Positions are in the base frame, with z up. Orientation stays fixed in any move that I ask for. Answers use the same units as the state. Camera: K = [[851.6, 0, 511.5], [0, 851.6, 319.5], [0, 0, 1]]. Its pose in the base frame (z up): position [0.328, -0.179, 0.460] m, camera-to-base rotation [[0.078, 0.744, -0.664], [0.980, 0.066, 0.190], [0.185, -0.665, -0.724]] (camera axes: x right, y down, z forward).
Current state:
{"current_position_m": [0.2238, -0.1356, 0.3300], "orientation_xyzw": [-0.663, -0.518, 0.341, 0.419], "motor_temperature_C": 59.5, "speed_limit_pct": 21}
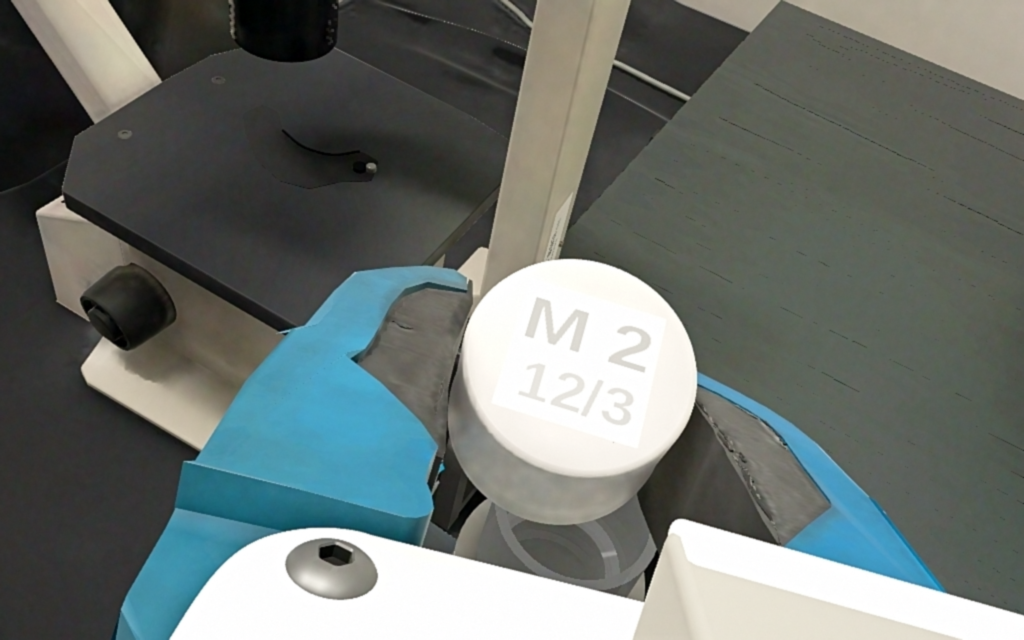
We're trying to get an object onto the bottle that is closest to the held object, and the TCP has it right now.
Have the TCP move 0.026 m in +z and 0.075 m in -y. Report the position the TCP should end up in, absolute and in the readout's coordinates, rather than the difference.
[0.2238, -0.2106, 0.3560]

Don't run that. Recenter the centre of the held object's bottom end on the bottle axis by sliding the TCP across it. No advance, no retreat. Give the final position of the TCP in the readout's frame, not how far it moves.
[0.2317, -0.1268, 0.3300]
